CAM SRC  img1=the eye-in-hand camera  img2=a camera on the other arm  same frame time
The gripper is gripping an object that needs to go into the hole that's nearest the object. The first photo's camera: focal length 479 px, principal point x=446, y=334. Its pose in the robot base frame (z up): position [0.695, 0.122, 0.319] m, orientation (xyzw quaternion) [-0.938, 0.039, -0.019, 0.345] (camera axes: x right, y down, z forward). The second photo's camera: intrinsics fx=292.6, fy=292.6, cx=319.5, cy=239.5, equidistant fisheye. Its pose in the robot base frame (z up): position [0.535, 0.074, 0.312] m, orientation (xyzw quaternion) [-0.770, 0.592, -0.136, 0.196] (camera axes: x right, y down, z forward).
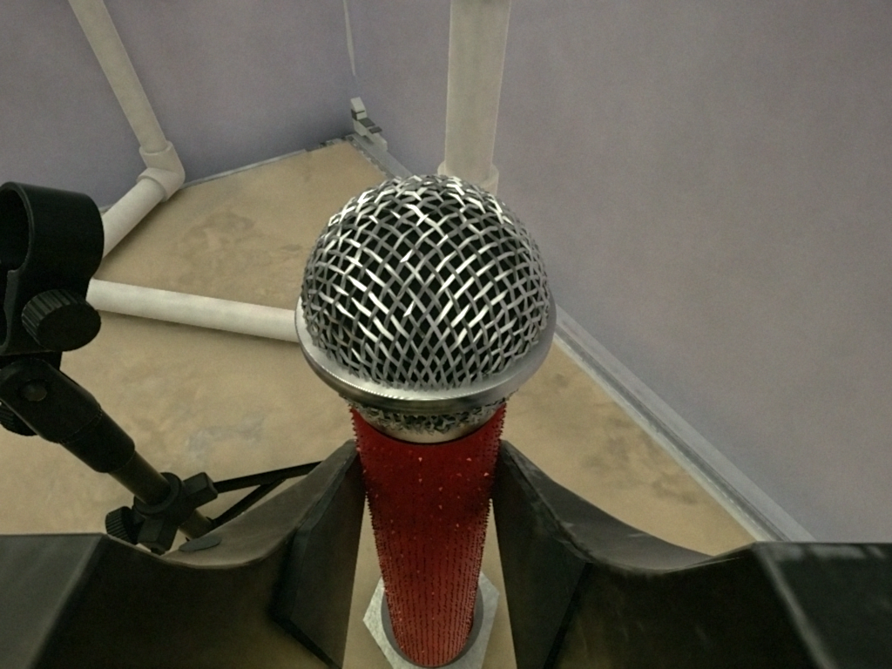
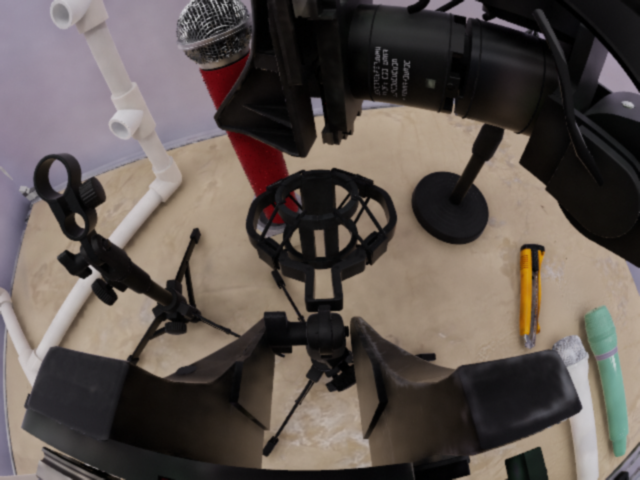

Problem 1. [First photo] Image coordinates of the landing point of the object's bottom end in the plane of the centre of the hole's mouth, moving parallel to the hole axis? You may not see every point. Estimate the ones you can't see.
x=431, y=623
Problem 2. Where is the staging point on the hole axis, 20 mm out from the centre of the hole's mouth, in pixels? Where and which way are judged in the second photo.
x=273, y=199
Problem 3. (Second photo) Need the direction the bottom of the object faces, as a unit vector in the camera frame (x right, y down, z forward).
[0.12, 0.50, 0.86]
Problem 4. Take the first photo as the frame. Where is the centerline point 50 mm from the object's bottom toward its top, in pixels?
x=431, y=585
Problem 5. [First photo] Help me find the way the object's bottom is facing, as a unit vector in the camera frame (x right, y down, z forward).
[-0.02, 0.73, 0.69]
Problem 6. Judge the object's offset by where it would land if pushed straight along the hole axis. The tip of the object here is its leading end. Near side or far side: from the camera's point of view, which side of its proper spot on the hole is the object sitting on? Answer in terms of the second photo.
Near side
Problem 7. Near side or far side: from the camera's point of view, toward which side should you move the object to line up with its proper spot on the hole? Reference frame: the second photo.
Far side
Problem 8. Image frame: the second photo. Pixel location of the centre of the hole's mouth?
x=276, y=209
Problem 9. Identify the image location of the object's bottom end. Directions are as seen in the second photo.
x=281, y=209
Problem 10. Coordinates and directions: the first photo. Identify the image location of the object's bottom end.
x=431, y=622
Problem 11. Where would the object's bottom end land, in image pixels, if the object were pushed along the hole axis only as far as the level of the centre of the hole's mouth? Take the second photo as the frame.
x=282, y=211
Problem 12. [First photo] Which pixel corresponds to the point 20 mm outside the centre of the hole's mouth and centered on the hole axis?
x=431, y=597
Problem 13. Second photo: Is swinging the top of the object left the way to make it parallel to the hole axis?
no
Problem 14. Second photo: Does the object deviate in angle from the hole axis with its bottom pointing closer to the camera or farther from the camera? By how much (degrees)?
closer, 4 degrees
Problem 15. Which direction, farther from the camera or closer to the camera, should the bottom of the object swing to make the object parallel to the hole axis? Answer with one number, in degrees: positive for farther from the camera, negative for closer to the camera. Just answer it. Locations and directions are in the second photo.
4
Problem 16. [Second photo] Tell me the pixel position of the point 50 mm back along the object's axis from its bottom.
x=270, y=180
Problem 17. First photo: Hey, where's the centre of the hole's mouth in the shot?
x=432, y=606
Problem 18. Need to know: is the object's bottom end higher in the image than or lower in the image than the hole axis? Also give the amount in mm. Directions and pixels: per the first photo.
lower, 8 mm
